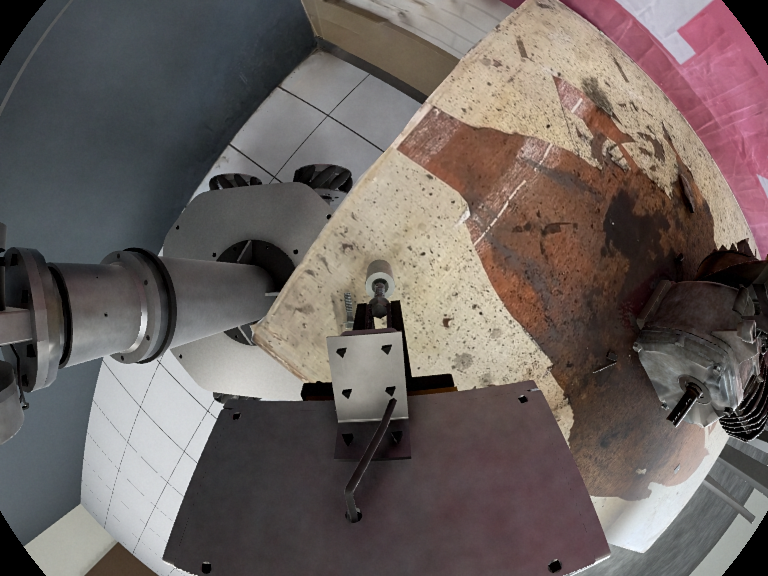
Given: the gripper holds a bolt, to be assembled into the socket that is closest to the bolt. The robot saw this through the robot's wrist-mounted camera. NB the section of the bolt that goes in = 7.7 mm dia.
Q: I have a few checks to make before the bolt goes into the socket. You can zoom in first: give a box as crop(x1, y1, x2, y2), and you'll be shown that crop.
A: crop(320, 240, 420, 340)
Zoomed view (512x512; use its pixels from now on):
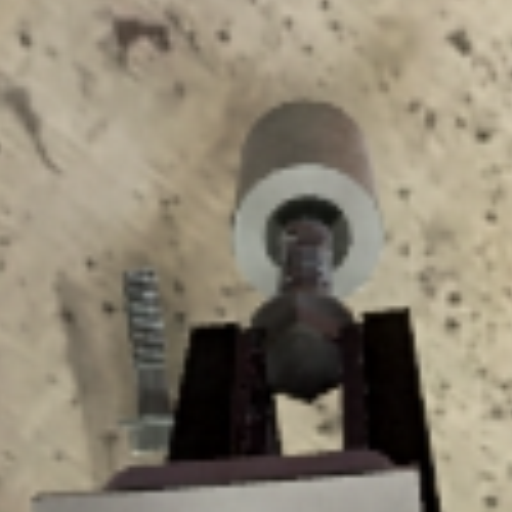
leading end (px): (306, 240)
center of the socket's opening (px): (307, 237)
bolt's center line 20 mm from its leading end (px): (304, 303)
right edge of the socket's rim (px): (352, 236)
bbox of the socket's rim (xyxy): [263, 195, 351, 279]
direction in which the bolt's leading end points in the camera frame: [0.00, -0.45, 0.90]
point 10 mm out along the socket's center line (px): (308, 258)
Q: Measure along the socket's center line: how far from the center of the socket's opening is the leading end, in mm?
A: Hard to tell at this size: about 0 to 16 mm. A closer look would help.
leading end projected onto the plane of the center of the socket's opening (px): (306, 235)
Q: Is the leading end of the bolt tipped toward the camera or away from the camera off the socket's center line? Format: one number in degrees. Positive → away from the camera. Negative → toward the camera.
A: -8
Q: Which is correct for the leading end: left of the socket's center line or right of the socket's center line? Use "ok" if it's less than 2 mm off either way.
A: ok
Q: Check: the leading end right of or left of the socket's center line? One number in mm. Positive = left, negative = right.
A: 0.2
